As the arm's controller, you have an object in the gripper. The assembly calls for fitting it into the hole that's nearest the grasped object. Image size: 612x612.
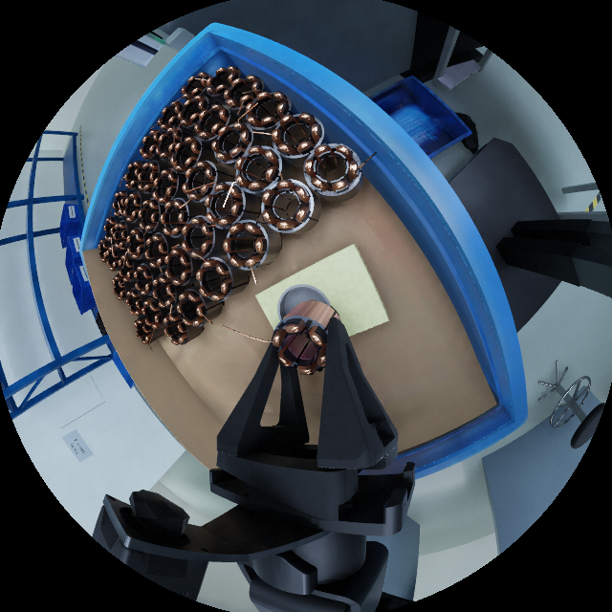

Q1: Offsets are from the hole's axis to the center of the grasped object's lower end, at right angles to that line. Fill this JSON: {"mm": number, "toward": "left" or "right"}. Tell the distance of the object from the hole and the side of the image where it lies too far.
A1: {"mm": 13.6, "toward": "right"}

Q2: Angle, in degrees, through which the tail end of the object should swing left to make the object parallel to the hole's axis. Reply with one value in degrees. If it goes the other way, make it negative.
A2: -3

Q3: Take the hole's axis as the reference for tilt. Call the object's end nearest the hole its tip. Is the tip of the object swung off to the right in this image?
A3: Yes.

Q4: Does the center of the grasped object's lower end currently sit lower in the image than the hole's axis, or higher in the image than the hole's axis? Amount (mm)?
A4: lower, 2.0 mm

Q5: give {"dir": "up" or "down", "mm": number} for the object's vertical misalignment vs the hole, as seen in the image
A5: {"dir": "down", "mm": 2.0}

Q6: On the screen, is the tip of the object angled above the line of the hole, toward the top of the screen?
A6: Yes

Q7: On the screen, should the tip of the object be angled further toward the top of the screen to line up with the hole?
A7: No

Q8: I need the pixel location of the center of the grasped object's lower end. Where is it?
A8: [316, 323]

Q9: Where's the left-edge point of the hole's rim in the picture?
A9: [279, 310]

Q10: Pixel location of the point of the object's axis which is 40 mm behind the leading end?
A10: [294, 357]

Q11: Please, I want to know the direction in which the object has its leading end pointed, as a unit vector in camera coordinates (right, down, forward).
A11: [0.33, -0.37, 0.87]

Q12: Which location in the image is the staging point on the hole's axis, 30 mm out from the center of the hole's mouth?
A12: [289, 327]

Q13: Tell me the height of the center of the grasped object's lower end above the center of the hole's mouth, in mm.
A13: 14.6 mm

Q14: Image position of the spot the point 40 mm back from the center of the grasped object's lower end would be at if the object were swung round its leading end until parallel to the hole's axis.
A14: [298, 351]

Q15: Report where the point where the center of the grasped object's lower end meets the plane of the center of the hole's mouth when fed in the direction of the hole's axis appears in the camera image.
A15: [321, 316]
